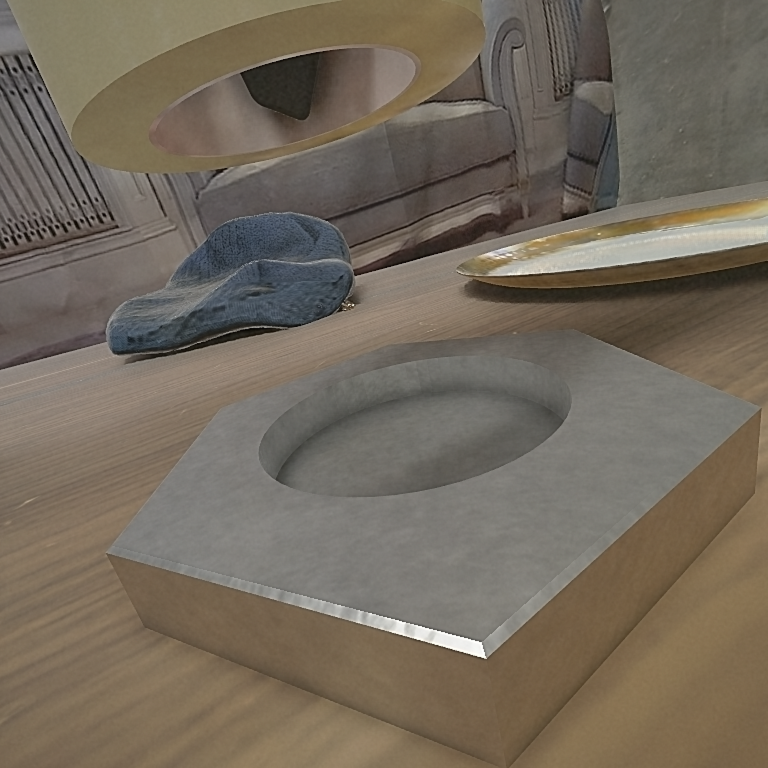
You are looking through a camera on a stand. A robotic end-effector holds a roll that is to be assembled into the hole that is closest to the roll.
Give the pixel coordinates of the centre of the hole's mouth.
(408, 406)
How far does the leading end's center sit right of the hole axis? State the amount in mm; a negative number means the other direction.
-10
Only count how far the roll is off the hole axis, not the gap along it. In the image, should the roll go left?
No
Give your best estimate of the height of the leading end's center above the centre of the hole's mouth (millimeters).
62 mm
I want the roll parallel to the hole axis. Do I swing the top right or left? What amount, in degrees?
Right, 3 deg
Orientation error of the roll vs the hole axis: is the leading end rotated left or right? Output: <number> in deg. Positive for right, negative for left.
3
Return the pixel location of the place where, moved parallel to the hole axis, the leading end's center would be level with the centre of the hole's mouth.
(367, 422)
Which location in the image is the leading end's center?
(289, 112)
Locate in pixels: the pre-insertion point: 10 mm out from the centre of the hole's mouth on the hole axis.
(399, 366)
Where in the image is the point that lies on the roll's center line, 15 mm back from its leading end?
(259, 13)
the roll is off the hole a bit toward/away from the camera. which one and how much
toward, 4 mm
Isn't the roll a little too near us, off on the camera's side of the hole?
Yes
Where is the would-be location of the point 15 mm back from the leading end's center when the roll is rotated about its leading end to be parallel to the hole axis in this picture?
(264, 12)
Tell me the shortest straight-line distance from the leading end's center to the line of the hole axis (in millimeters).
11 mm
